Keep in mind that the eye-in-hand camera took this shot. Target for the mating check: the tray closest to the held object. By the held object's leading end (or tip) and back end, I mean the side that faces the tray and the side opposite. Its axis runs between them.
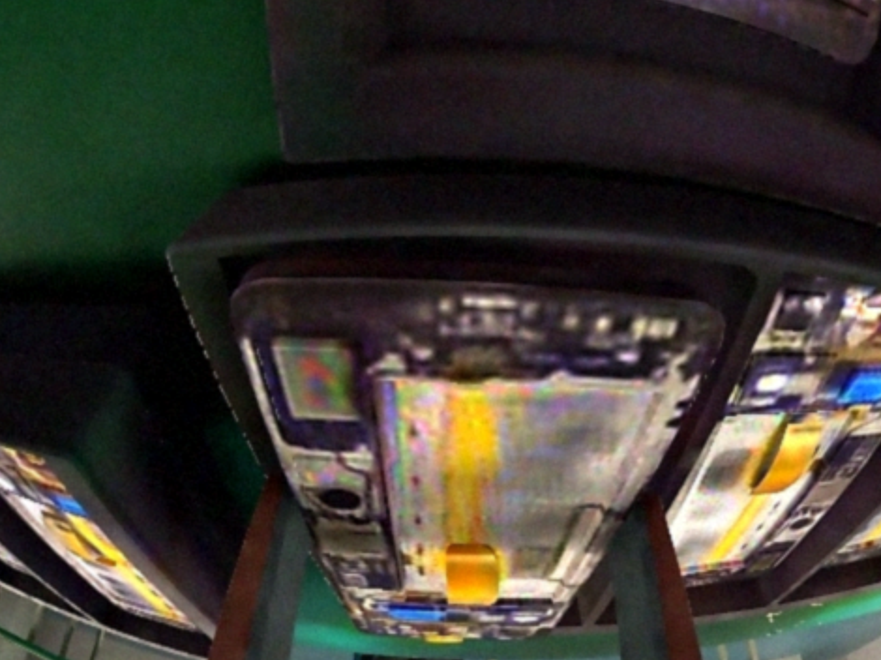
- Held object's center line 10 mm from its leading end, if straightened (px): (459, 571)

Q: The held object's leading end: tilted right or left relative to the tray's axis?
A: Left

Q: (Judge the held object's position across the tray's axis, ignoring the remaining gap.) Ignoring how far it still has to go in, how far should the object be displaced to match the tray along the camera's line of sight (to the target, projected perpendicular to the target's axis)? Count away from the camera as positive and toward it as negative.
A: +7.3 mm

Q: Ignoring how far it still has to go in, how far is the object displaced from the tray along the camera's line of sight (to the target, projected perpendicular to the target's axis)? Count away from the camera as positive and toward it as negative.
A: -7.3 mm
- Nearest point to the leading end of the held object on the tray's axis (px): (482, 549)
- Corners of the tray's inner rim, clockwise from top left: (214, 256), (764, 266), (582, 625), (375, 621)

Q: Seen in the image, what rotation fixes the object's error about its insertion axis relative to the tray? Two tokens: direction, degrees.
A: anticlockwise 3

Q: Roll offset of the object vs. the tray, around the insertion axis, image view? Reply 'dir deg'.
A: cw 3
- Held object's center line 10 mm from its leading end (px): (460, 571)
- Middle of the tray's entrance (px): (483, 535)
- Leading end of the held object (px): (461, 536)
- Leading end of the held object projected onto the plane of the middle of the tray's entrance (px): (461, 521)

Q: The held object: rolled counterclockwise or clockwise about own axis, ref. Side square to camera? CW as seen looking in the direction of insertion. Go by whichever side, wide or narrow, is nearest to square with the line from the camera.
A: Clockwise
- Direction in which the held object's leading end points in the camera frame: [0.00, -0.71, 0.70]
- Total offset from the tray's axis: 9.4 mm
